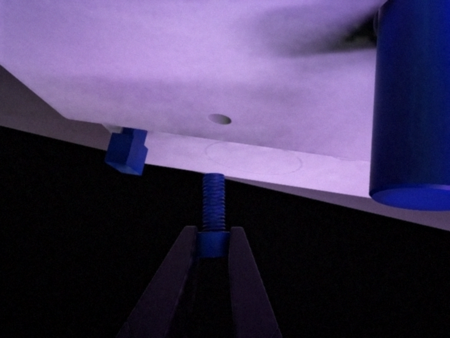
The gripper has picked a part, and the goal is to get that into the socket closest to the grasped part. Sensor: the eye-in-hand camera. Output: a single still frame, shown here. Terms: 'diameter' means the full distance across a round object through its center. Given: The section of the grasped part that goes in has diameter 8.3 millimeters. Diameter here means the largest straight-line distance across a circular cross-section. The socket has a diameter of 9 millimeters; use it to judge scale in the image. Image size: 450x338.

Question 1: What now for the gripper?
Tilt the part's tail end 11° left, pivoting on its leading end. Move the part 2 mm left. Then push it straight in.
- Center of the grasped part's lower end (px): (213, 175)
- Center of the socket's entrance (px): (219, 119)
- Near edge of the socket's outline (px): (220, 114)
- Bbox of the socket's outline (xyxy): [207, 114, 231, 124]
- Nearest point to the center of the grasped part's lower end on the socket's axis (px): (208, 174)
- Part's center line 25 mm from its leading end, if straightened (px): (200, 246)
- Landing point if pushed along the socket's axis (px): (224, 120)
